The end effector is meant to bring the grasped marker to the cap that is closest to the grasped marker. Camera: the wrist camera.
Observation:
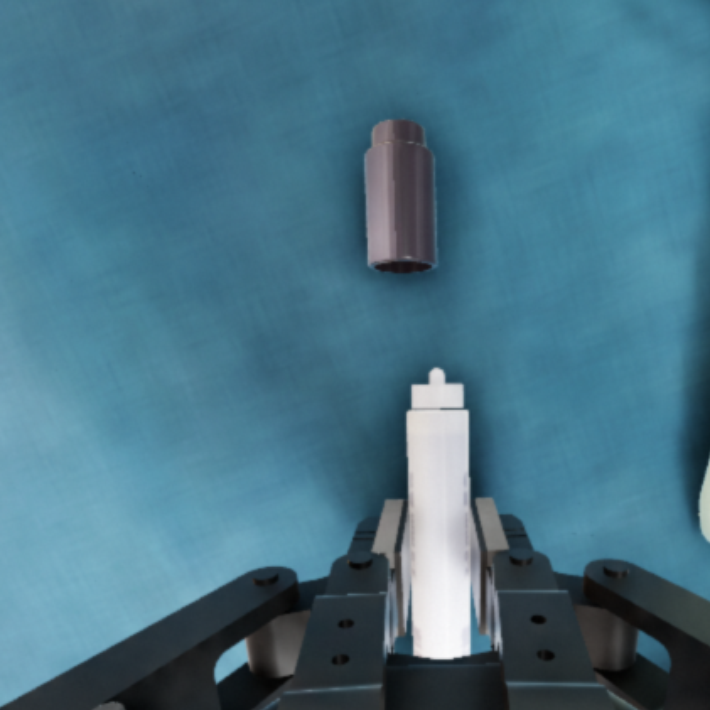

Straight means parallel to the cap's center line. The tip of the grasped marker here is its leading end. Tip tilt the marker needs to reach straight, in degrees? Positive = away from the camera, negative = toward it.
-2°

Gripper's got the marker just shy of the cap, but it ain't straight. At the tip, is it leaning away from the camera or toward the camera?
Away

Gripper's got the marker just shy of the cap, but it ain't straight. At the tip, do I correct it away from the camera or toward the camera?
Toward

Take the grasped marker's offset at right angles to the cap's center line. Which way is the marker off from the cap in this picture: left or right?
right

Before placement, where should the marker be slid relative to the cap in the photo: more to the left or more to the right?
It should be slid more to the left.
